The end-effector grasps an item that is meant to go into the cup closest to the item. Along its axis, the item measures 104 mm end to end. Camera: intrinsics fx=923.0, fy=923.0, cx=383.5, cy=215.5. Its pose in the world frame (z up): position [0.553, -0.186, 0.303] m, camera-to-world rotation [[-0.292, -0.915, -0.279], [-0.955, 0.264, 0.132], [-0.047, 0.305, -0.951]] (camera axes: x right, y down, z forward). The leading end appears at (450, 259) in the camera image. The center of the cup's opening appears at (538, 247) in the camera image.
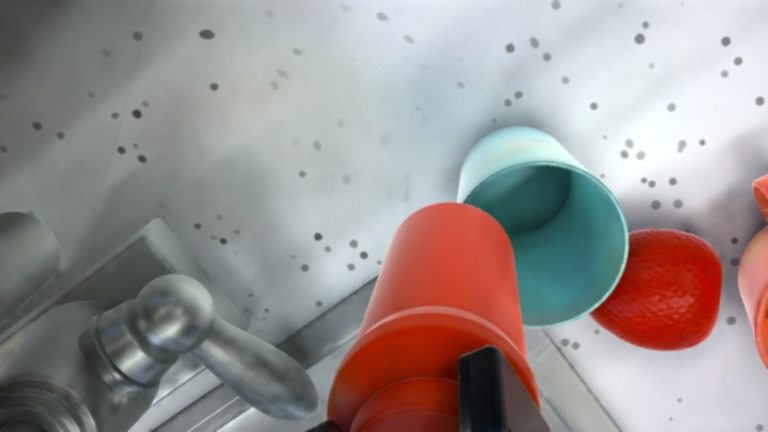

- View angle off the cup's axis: 20.8°

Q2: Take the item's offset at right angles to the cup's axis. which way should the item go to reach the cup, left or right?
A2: right
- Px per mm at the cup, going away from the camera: 3.5

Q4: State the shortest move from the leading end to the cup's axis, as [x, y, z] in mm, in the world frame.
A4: [-10.8, -22.0, 0.0]

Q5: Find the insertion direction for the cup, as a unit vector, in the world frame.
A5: [0.00, 0.00, -1.00]

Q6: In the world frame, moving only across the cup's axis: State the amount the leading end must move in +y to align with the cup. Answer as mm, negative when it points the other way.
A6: -22.0

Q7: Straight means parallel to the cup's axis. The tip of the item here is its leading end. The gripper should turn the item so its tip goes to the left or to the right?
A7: So the tip goes to the left.

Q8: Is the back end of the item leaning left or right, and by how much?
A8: Left, 4.0°
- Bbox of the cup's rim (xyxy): [454, 166, 624, 325]

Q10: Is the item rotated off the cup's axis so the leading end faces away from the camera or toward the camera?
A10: Toward

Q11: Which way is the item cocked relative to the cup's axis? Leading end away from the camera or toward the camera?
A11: Toward
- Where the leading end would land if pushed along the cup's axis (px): (449, 232)

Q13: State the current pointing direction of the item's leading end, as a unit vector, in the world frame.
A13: [0.02, -0.07, -1.00]
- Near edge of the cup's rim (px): (523, 166)

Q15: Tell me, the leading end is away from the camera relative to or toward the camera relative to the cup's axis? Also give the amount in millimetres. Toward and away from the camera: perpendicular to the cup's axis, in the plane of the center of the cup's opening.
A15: 9.1 mm toward
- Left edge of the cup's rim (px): (455, 263)
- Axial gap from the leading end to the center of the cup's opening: 20.6 mm
